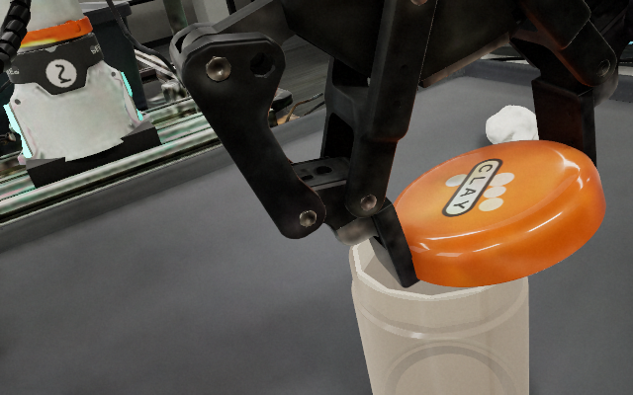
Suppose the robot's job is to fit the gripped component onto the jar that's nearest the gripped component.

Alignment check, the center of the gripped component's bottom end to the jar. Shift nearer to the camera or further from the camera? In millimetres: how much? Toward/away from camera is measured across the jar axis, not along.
Further, 7.8 mm

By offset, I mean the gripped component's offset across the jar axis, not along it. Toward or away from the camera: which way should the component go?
Away from the camera

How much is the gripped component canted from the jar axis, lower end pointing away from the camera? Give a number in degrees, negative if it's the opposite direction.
-1

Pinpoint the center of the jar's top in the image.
(432, 245)

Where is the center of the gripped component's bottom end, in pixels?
(492, 221)

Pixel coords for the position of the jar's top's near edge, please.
(432, 298)

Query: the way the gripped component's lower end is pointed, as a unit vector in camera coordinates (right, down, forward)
[0.42, 0.83, 0.36]

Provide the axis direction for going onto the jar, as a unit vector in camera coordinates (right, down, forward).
[0.19, 0.87, 0.45]

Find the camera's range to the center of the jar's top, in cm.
20.5 cm

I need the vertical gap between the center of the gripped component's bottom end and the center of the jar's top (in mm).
14.1 mm

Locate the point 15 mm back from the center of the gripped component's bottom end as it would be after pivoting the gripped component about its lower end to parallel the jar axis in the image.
(490, 185)

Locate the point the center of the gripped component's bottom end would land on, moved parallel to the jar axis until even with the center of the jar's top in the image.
(493, 254)

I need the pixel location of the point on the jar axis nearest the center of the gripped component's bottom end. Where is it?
(429, 214)

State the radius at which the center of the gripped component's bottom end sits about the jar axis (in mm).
23.5 mm
